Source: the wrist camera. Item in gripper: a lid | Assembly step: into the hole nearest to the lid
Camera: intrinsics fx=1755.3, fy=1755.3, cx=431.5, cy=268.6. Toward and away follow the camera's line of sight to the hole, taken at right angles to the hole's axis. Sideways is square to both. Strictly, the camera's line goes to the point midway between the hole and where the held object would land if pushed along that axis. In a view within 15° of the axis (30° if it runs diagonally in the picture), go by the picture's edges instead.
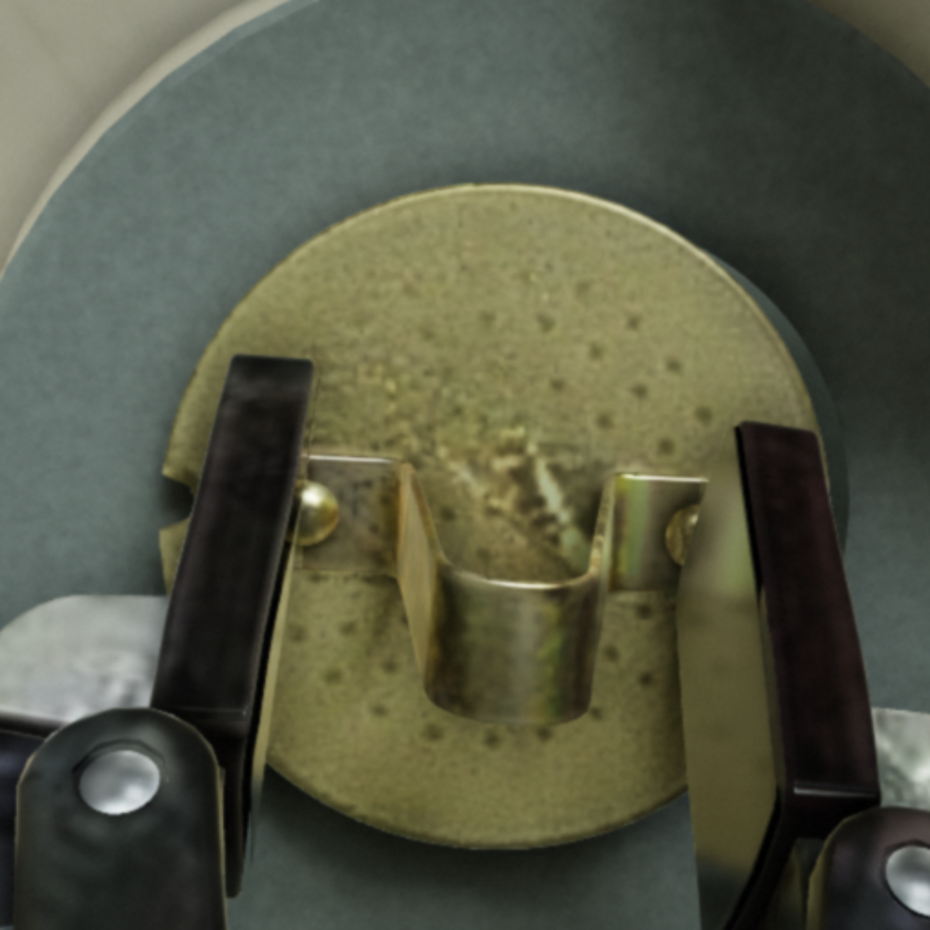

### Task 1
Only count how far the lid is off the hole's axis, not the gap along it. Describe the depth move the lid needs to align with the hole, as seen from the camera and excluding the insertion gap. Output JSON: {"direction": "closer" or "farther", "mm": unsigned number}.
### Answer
{"direction": "farther", "mm": 6.2}
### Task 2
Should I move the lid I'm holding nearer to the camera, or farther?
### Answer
I should move it farther.
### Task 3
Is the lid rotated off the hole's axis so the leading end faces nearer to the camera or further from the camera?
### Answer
further
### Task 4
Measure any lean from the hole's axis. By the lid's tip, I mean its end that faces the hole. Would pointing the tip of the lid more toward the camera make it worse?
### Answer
No
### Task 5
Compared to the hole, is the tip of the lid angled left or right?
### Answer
Right.
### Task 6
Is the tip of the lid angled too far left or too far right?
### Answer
Too far right
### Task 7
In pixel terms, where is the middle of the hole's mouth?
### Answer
(543, 535)
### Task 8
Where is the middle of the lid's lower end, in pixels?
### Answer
(497, 516)
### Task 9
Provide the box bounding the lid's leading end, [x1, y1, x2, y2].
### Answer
[163, 181, 821, 838]
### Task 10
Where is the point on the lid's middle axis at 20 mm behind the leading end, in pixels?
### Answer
(516, 576)
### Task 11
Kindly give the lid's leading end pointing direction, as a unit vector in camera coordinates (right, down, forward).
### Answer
[-0.03, -0.09, 1.00]
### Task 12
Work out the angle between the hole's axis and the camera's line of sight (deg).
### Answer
24.0
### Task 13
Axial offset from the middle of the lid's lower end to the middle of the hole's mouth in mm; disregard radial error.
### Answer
5.6 mm
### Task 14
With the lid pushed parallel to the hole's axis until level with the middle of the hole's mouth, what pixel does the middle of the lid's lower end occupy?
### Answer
(485, 496)
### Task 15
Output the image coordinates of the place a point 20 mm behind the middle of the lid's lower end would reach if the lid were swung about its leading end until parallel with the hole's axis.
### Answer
(547, 605)
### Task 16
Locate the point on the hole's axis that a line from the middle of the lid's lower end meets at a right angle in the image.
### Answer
(556, 557)
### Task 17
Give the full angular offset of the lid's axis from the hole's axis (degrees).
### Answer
9.7
